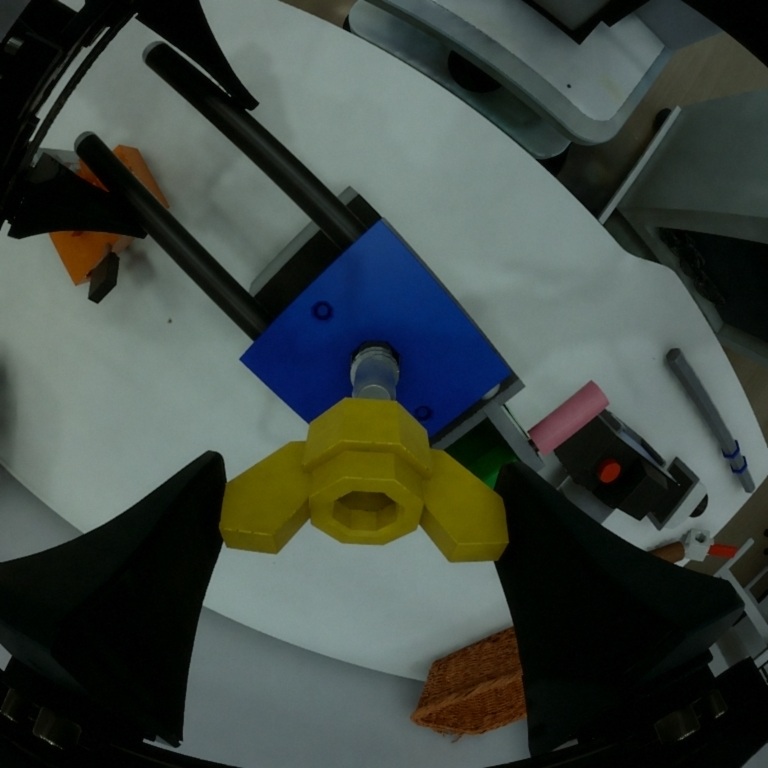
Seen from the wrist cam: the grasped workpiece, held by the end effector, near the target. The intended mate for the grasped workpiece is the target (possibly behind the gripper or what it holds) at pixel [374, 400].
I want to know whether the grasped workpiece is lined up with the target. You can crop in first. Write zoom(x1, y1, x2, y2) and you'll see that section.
zoom(250, 360, 540, 650)
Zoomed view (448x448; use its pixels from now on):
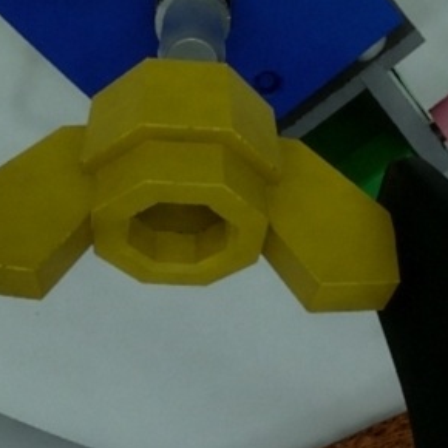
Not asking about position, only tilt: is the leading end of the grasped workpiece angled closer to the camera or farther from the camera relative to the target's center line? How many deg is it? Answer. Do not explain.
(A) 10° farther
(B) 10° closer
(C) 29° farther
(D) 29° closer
B
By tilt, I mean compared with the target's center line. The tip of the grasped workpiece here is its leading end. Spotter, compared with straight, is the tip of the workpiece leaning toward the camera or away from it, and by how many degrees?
Toward the camera, 10°
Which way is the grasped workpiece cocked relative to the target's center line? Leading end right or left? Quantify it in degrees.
1° left
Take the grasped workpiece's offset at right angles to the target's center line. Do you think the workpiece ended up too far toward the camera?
No
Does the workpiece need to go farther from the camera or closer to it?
Closer to the camera, by 2.3 mm.
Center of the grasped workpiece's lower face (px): [180, 129]
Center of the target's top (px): [191, 63]
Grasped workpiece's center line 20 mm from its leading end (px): [178, 208]
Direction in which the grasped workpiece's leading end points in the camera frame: [-0.02, -0.55, 0.83]
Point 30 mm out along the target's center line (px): [189, 134]
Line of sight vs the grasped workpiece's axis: 42°
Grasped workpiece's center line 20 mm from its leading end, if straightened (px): [177, 193]
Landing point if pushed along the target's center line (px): [183, 71]
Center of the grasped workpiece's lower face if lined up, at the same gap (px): [190, 119]
